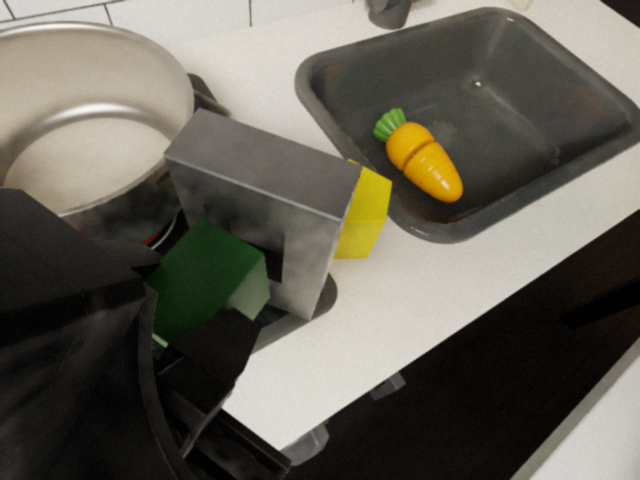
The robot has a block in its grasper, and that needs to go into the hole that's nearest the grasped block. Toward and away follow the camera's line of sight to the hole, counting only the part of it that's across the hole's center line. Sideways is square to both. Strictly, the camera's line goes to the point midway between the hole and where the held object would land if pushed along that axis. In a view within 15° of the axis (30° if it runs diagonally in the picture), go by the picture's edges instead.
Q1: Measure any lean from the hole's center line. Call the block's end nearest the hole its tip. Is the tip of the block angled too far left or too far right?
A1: Too far right

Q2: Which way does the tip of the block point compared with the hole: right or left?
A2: Right

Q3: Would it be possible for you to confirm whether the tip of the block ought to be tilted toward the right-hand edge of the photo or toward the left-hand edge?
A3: It ought to be tilted toward the left-hand edge.
